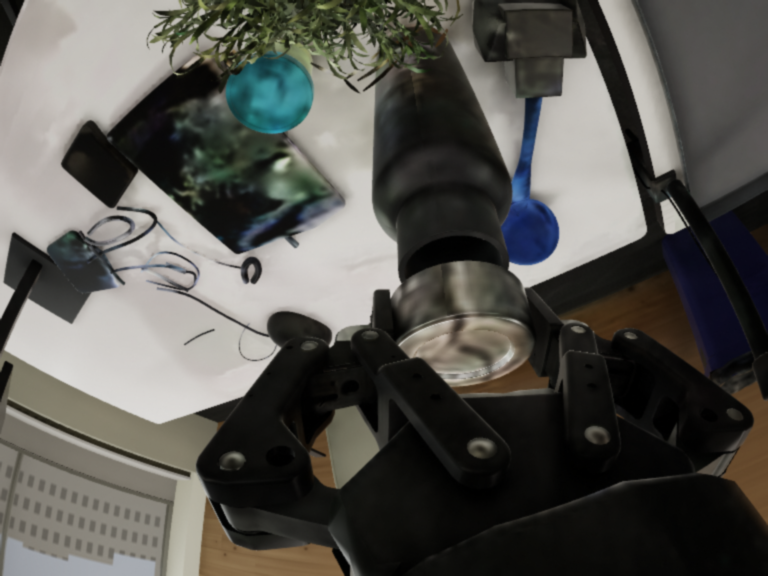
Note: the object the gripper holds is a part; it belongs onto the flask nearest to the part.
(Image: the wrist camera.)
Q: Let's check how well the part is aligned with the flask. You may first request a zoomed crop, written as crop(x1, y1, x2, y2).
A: crop(350, 190, 560, 400)
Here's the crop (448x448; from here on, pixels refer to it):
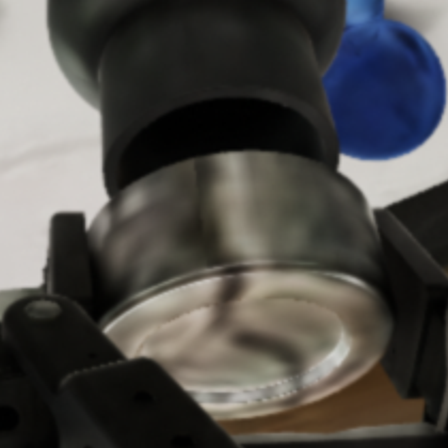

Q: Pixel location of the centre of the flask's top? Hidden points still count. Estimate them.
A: [222, 173]

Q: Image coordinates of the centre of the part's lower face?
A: [229, 248]

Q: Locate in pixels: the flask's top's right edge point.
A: [341, 155]

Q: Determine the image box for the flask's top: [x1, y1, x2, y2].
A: [102, 86, 341, 243]

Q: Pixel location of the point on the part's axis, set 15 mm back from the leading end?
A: [238, 316]

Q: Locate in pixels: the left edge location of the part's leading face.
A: [84, 269]

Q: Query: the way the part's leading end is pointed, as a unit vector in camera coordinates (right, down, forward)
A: [-0.01, -0.78, 0.62]

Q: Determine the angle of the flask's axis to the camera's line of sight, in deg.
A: 51

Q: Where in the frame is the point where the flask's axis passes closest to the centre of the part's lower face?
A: [233, 241]

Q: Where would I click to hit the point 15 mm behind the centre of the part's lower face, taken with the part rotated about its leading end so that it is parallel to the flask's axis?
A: [238, 316]

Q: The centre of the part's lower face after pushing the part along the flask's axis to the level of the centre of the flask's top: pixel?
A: [219, 180]

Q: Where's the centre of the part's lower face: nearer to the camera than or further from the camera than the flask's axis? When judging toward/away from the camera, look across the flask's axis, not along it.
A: further

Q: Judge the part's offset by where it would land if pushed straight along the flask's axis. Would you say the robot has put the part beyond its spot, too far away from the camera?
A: Yes
